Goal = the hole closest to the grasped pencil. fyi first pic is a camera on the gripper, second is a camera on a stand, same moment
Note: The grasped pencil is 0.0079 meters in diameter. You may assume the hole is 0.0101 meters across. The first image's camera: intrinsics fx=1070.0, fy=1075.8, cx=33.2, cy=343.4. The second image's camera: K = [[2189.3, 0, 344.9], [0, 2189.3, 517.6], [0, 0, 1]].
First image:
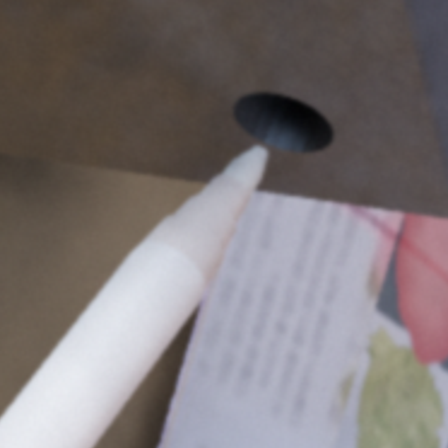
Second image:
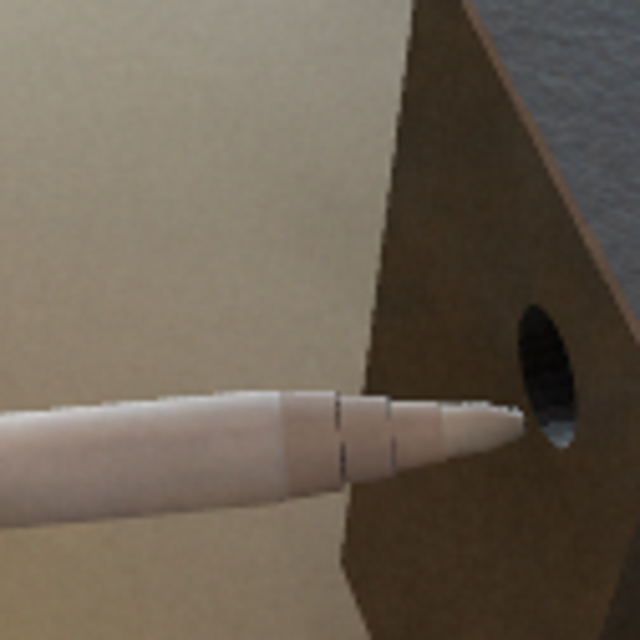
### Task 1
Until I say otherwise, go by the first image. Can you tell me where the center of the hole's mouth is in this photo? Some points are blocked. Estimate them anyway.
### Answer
(282, 123)
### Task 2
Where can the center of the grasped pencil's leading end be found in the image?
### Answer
(262, 149)
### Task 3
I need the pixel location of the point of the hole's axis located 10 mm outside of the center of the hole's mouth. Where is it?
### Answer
(247, 211)
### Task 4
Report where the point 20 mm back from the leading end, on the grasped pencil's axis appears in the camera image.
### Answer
(154, 292)
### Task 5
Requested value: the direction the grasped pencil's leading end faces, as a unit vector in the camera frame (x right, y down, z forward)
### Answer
[0.58, -0.73, 0.36]
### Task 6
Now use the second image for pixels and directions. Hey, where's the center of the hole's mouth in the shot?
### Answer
(547, 376)
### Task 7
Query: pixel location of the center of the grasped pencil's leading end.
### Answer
(528, 423)
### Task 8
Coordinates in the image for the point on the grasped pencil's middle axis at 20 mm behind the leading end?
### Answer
(242, 450)
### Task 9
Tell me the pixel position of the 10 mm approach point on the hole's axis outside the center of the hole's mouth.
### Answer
(412, 407)
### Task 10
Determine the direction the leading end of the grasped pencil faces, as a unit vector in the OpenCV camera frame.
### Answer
[1.00, -0.09, 0.00]
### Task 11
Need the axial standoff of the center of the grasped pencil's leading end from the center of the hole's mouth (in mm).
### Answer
2
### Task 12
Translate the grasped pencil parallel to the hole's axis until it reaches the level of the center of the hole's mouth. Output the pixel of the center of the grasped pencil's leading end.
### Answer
(553, 417)
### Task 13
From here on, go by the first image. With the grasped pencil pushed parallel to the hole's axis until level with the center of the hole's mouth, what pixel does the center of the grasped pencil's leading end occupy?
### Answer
(269, 133)
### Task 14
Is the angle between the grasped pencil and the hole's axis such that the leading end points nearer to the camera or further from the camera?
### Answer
further
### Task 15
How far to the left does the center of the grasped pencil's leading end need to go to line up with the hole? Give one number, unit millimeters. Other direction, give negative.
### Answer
-1
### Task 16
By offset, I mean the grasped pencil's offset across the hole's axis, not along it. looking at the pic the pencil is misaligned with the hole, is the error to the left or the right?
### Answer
to the left
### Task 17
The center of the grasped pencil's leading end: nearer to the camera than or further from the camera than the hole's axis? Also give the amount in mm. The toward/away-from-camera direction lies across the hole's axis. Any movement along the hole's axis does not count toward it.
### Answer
3 mm further
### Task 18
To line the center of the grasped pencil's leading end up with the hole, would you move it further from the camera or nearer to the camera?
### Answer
nearer
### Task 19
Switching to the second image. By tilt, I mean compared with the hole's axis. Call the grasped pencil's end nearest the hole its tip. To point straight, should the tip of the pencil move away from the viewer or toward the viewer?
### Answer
away
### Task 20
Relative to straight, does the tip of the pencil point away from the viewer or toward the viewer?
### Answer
toward
